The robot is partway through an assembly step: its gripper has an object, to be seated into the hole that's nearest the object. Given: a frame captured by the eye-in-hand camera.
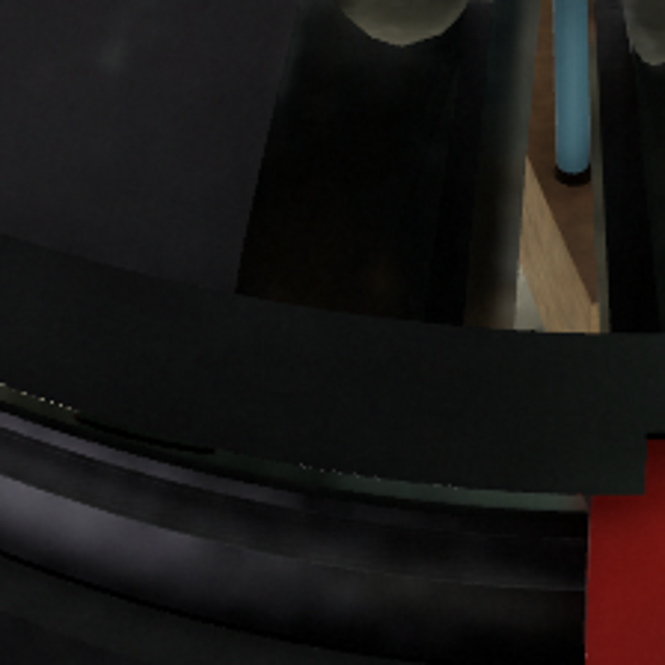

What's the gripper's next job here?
Swing the object's back end 11 deg further from the camera, pivoting on its leading end. Then guide it straight in.

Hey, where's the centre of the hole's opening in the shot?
(573, 172)

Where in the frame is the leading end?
(573, 163)

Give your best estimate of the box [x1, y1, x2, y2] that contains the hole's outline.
[553, 158, 594, 186]

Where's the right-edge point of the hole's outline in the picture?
(594, 172)

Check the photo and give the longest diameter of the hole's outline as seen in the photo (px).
42

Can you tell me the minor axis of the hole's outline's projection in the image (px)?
28

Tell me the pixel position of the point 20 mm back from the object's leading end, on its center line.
(572, 105)

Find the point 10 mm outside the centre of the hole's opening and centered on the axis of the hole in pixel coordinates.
(574, 138)

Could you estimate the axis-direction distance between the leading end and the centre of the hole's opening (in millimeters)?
3
